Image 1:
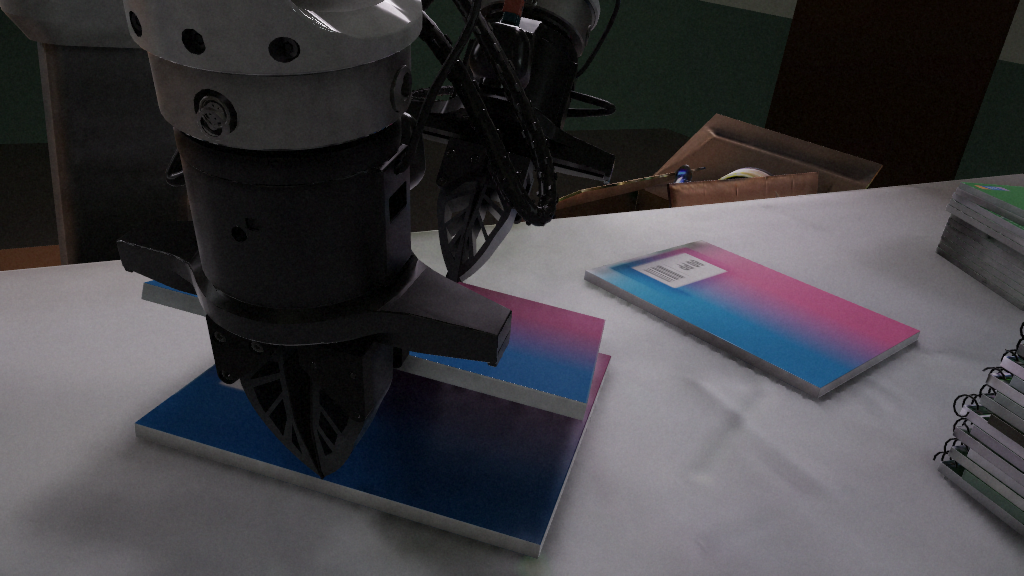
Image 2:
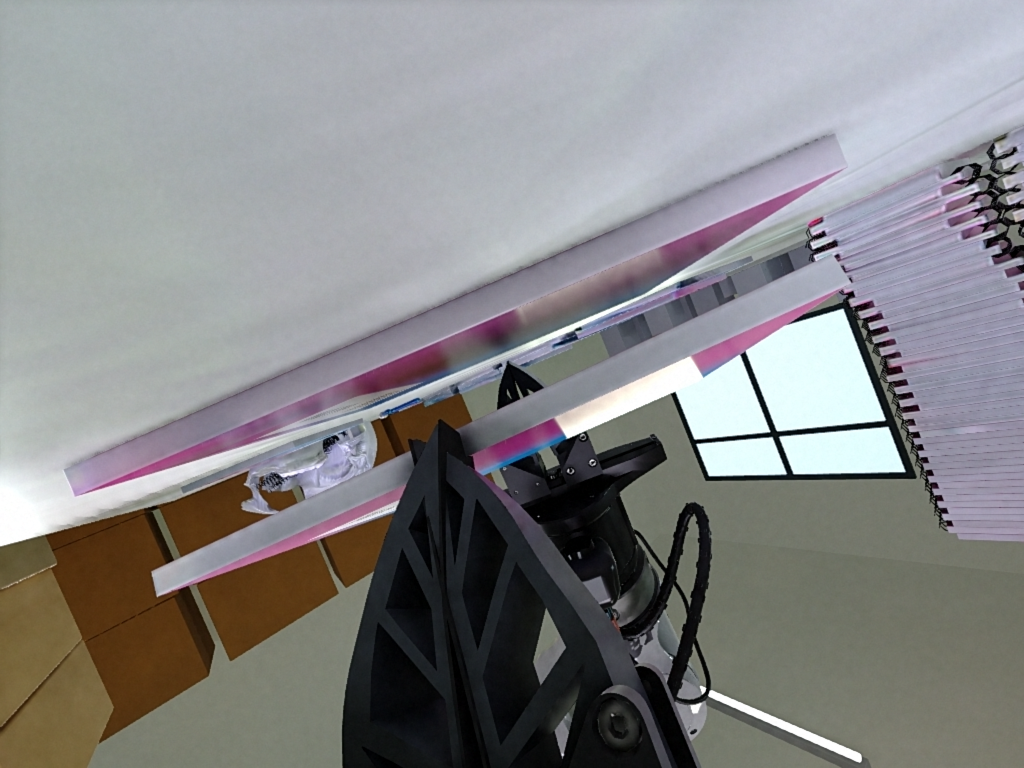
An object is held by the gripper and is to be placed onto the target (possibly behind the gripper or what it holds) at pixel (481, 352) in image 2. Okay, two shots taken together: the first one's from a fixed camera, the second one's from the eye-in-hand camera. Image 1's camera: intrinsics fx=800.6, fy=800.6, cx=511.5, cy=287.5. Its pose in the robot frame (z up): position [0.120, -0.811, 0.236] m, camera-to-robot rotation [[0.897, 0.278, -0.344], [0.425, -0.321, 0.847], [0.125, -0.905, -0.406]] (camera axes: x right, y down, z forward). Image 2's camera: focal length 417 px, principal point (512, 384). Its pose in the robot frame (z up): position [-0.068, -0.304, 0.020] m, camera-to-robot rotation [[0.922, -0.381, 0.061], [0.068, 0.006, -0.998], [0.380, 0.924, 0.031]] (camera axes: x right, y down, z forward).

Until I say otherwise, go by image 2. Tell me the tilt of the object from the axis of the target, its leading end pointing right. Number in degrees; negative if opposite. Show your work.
Leading end at (514, 435)
10 mm back along its center line: (523, 457)
If it were straight, that would be at (523, 456)
The difference has a component of 0.2 px right
At about 2.27 px/mm, that's 0.2 / 2.27 = 0.1 mm
Its back end leans asin(0.1 / 10) = 1° that way, so its leading end points left
Answer: -1
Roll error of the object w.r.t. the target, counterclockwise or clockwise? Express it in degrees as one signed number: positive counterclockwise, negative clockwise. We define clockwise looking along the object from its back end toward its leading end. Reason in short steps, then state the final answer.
Across its leading end, its midline runs from (335, 516) to (729, 338)
Matched to the target, that would run from (325, 519) to (724, 343)
So it's rolled about 5° counterclockwise
Answer: 5
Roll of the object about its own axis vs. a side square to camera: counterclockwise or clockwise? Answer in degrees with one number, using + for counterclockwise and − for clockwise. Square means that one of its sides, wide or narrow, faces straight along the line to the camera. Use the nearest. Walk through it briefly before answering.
Across its leading end, its midline runs from (335, 516) to (729, 338)
Square to the camera, that would run from (307, 524) to (712, 351)
So it's rolled about 13° counterclockwise
Answer: 13
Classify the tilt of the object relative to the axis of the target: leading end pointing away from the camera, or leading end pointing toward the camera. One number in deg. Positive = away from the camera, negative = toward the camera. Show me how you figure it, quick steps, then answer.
If it were straight, the object would be seen about 98° from end-on
It's seen about 85° from end-on
Its back end leans 98 - 85 = 13° toward the camera, so its leading end points away from the camera
Answer: 13
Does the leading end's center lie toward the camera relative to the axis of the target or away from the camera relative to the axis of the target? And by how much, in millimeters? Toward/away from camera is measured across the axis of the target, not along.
Toward, 0.3 mm
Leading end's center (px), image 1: (410, 317)
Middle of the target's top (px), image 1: (406, 384)
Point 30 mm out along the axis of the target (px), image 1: (410, 335)
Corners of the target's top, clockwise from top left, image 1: (133, 423), (321, 284), (612, 355), (540, 545)
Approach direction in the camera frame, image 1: [-0.13, 0.91, 0.41]
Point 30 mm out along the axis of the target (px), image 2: (507, 414)
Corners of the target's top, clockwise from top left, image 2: (72, 497), (851, 165), (644, 294), (370, 408)
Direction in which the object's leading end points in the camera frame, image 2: [-0.39, -0.90, 0.20]
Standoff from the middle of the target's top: 39.9 mm
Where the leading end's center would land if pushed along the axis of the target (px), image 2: (480, 352)
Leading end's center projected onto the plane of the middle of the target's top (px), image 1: (405, 384)
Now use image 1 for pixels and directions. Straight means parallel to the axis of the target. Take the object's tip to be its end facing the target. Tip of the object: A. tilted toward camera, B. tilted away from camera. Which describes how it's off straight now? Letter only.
A
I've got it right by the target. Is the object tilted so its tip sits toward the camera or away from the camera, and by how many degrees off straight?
Tip toward the camera, 12°
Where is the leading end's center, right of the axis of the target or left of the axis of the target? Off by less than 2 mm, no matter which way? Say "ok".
ok
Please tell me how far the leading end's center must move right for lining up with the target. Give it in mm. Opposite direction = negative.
0.4
